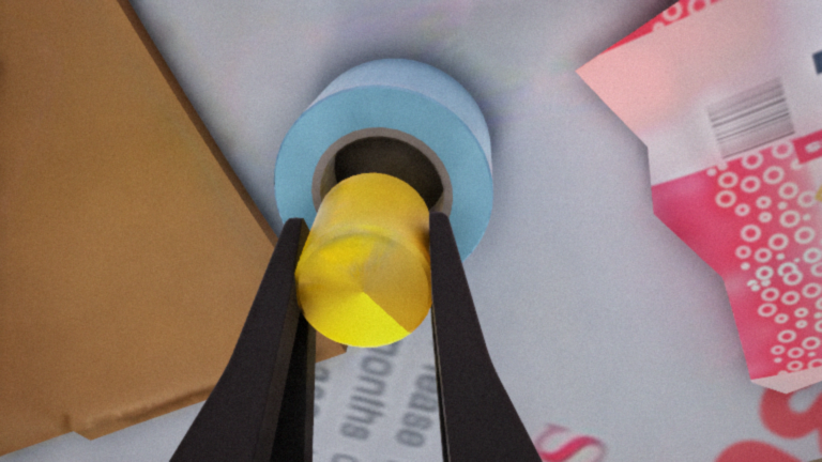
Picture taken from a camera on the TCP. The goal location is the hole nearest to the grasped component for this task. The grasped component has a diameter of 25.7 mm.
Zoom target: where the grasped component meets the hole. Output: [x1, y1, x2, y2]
[230, 40, 500, 310]
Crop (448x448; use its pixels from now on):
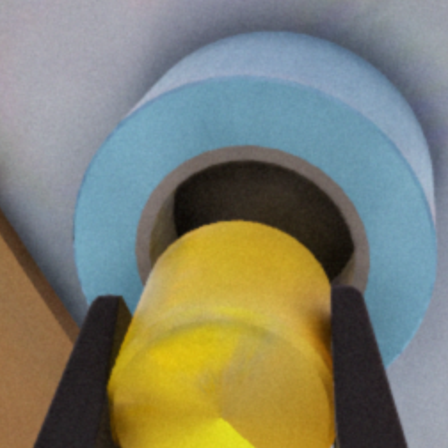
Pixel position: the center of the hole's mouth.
(251, 259)
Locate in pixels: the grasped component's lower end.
(238, 310)
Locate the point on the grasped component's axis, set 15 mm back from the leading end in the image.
(230, 360)
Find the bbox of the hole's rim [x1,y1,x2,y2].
[149, 159, 355, 350]
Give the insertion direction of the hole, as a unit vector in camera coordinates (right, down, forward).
[0.10, -0.44, 0.89]
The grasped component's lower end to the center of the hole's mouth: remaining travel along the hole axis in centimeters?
0.26 cm
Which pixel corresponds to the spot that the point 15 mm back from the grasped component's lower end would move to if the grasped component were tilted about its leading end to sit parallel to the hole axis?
(220, 364)
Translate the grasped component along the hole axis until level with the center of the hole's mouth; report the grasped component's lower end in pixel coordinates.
(241, 302)
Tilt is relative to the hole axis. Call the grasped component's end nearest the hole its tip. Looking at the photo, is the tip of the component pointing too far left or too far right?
It's pointing too far left.
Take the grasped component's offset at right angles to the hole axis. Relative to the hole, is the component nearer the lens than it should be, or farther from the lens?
Farther
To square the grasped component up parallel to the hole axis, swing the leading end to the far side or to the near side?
Near side
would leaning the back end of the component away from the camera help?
yes
